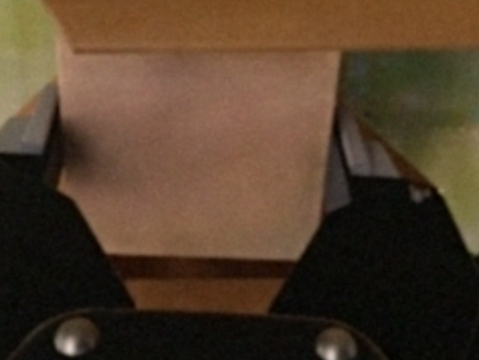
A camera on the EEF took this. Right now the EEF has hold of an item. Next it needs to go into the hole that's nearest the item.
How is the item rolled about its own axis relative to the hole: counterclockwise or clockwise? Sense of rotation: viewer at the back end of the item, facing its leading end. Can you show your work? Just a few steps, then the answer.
Across its leading end, its midline runs from (83, 178) to (303, 185)
Matched to the hole, that would run from (82, 182) to (302, 181)
So it's rolled about 3° clockwise
Answer: clockwise
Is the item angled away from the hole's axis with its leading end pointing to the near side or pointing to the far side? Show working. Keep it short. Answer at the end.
Leading end at (194, 181)
30 mm back along its center line: (200, 83)
If it were straight, that would be at (200, 92)
The difference has a component of 10.3 px to the far side
At about 2.61 px/mm, that's 10.3 / 2.61 = 3.9 mm
Its back end leans asin(3.9 / 30) = 7° that way, so its leading end points to the near side
Answer: near side
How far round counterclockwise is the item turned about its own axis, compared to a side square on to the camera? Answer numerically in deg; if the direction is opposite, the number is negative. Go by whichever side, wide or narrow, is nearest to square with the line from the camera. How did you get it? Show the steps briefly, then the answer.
Across its leading end, its midline runs from (83, 178) to (303, 185)
Square to the camera, that would run from (83, 176) to (303, 186)
So it's rolled about 1° counterclockwise
Answer: 1
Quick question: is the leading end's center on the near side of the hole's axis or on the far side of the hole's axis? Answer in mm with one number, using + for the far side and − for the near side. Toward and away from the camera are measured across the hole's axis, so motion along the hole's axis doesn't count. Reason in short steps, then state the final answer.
Leading end at (194, 181), hole at (195, 192)
Gap along the axis ≈ 9.1 mm
Pushed straight in, it lands at (193, 205)
Its miss has a component of 13.2 px to the near side
Scale that way ≈ 2.68 px/mm
Offset = 13.2 / 2.68 = 4.9 mm
Answer: -4.9
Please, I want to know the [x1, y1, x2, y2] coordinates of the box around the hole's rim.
[79, 119, 317, 284]
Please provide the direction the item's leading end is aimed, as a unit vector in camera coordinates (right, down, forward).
[-0.10, 0.84, 0.54]
